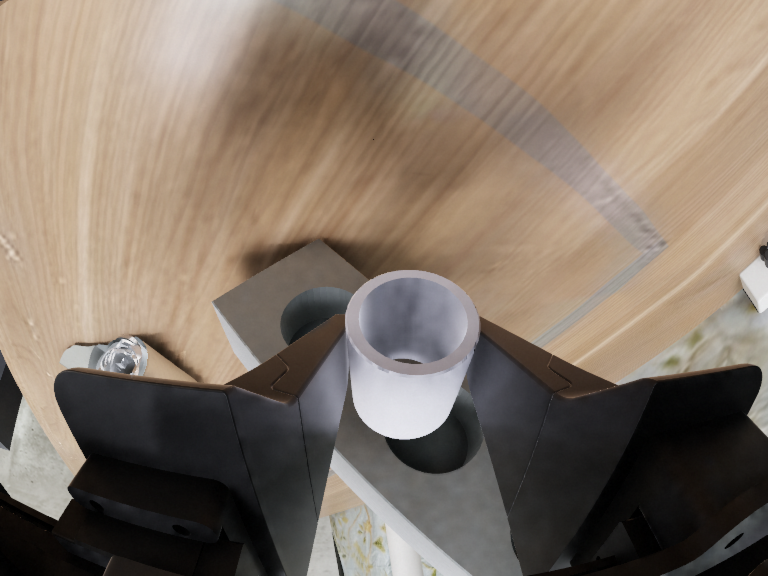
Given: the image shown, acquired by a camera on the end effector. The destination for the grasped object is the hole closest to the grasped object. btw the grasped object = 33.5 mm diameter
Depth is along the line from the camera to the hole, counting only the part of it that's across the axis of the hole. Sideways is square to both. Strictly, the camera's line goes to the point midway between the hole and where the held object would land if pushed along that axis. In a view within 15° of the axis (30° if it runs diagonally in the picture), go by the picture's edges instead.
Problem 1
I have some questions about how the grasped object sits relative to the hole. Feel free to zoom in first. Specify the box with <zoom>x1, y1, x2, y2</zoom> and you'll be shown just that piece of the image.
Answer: <zoom>250, 260, 560, 570</zoom>
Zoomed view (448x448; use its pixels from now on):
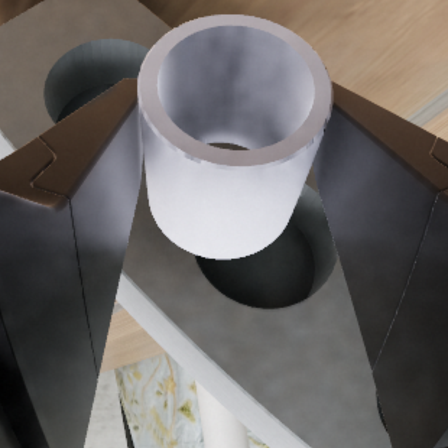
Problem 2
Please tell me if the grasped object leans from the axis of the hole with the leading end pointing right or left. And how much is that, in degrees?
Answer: right, 3.4°
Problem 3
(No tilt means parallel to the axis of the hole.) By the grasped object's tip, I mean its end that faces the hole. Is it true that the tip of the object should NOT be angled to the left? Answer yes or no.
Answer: no
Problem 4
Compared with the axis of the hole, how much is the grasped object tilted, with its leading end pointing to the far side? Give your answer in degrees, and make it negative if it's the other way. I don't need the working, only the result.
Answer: -0.6
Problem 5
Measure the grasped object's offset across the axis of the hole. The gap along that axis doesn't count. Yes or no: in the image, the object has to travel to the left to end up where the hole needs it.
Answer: No
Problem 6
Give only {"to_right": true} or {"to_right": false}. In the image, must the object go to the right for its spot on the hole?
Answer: {"to_right": true}
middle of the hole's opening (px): [266, 236]
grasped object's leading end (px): [221, 191]
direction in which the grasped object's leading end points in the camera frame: [-0.02, 0.67, 0.74]
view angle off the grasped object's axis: 27.1°
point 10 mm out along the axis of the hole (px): [274, 222]
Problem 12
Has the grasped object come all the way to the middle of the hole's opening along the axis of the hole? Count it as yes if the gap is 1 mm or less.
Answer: no
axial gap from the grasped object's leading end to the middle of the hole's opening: 18.9 mm
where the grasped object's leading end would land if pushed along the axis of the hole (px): [213, 221]
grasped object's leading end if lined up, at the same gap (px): [282, 208]
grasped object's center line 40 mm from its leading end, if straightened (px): [248, 91]
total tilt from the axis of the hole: 3.4°
